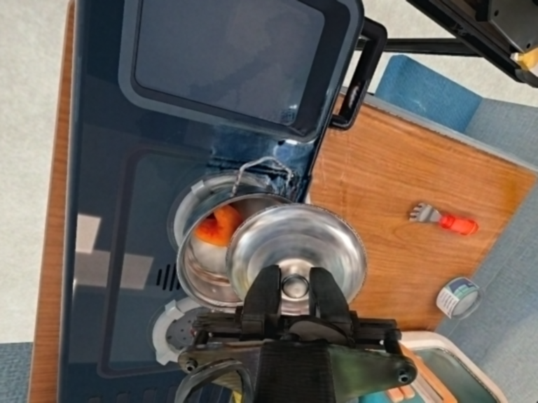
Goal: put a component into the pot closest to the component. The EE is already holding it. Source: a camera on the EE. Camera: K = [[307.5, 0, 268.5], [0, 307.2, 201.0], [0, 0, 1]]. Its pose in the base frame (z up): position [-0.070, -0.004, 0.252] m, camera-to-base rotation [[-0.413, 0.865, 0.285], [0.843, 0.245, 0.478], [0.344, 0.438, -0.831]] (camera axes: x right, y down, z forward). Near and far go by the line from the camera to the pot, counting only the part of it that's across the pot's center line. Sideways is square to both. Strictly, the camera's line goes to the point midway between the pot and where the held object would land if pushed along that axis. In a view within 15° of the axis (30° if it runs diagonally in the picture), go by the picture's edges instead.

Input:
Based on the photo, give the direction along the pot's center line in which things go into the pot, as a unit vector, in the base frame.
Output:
[0.00, 0.00, -1.00]
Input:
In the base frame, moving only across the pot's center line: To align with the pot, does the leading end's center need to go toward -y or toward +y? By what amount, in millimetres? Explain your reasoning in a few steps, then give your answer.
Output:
Move to the right ≈ -23.8 mm, along [-0.76, 0.64, 0.00]
Move away from the viewer ≈ -9.9 mm, along [0.64, 0.76, 0.00]
y: -23.8 × 0.64 + -9.9 × 0.76 = -22.8 mm
Answer: -y, 22.8 mm
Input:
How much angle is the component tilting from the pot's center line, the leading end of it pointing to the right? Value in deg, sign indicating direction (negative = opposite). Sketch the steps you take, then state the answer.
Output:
Leading end at (295, 266)
20 mm back along its center line: (295, 284)
If it were straight, that would be at (308, 286)
The difference has a component of 11.0 px to the left
At about 1.61 px/mm, that's 11.0 / 1.61 = 6.8 mm
Its back end leans asin(6.8 / 20) = 20° that way, so its leading end points to the right
Answer: 20
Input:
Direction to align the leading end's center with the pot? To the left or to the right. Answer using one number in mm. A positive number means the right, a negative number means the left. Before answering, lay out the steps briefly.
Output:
Leading end at (295, 266), pot at (249, 257)
Gap along the axis ≈ 21.2 mm
Pushed straight in, it lands at (283, 248)
Its miss has a component of 33.1 px to the right
Scale that way ≈ 1.39 px/mm
Offset = 33.1 / 1.39 = 23.8 mm
Answer: -23.8
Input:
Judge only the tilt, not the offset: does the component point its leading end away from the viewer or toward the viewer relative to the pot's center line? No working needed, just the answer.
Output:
away
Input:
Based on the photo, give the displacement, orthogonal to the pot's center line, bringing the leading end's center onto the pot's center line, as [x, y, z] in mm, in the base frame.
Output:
[11.8, -22.9, 0.0]
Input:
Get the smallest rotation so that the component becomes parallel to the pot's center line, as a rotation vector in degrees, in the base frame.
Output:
[-25, -5, 0]
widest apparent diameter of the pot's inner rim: 138 px
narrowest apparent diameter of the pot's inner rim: 106 px
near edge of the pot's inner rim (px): (217, 206)
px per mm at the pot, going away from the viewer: 1.1
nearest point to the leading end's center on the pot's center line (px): (259, 276)
